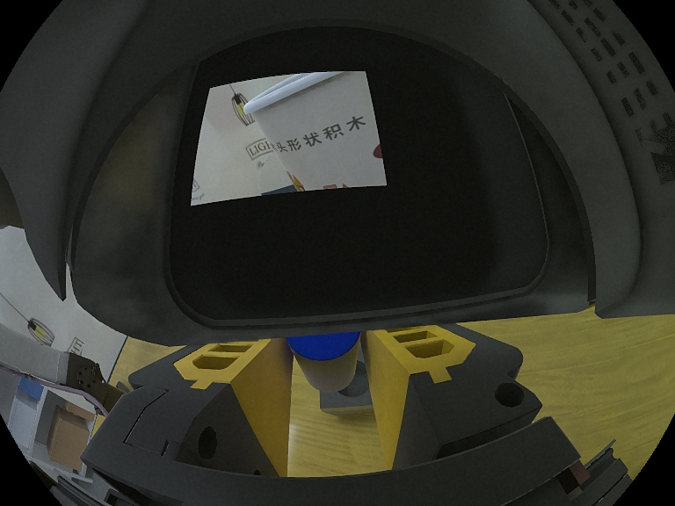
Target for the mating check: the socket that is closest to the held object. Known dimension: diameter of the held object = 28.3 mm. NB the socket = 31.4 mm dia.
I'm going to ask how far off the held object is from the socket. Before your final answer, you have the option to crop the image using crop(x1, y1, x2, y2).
crop(250, 300, 400, 450)
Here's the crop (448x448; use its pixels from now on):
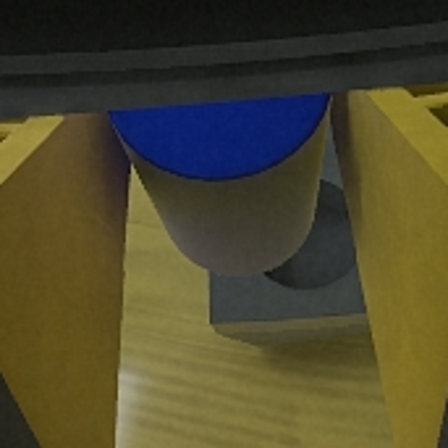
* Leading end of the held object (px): [238, 204]
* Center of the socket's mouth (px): [305, 232]
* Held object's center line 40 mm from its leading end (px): [225, 124]
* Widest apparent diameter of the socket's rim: 120 px
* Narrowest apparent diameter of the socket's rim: 112 px
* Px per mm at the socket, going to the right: 3.8
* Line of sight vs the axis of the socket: 14°
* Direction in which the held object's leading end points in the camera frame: [0.02, 0.67, 0.74]
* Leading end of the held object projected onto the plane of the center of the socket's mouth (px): [250, 268]
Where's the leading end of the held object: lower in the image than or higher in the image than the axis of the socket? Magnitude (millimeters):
Lower, 9.8 mm
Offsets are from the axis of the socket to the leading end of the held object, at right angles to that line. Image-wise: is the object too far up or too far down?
Too far down
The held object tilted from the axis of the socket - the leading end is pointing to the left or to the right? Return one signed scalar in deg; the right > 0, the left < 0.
0
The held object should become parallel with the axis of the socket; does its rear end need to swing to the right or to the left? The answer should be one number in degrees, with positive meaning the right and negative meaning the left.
0
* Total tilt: 0°
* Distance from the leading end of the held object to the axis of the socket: 17.2 mm
